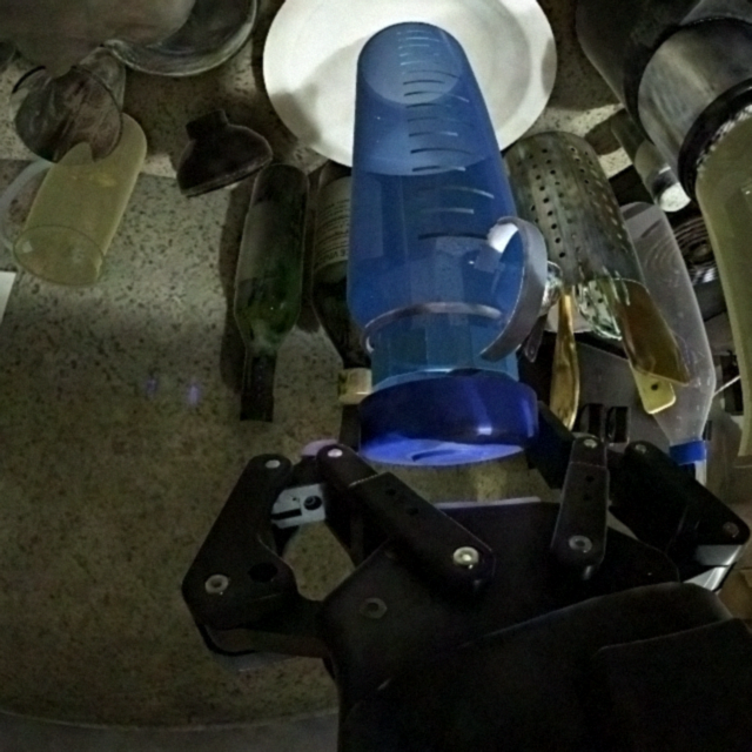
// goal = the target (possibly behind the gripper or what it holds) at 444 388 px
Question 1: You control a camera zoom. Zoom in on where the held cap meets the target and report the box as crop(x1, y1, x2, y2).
crop(250, 230, 590, 570)
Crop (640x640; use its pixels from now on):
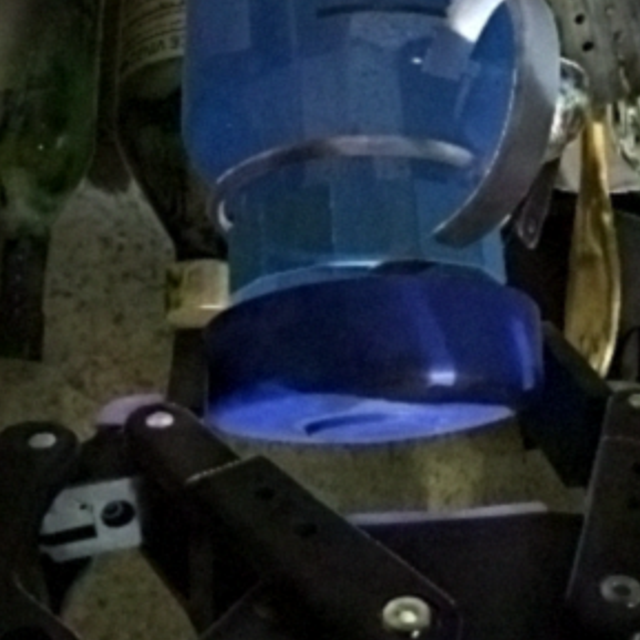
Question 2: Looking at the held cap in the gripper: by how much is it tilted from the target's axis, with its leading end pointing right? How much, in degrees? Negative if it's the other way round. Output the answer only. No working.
0
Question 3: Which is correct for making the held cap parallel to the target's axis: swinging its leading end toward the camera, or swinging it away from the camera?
toward
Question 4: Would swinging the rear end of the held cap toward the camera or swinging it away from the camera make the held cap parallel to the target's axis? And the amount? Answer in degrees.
away, 5 deg
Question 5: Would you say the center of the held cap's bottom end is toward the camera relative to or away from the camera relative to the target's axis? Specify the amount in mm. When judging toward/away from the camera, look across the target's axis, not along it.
Hard to tell from this view: probably between 22.0 mm toward and 12.0 mm toward. A closer look or another angle would help.
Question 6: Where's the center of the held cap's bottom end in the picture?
[372, 328]
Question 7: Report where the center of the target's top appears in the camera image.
[366, 298]
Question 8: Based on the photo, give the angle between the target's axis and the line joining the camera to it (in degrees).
76 deg
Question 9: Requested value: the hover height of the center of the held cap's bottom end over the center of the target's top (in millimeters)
10.4 mm
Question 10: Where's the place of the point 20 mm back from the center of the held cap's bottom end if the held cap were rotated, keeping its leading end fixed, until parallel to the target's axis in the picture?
[377, 420]
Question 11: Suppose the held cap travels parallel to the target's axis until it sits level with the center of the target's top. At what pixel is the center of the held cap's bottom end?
[369, 282]
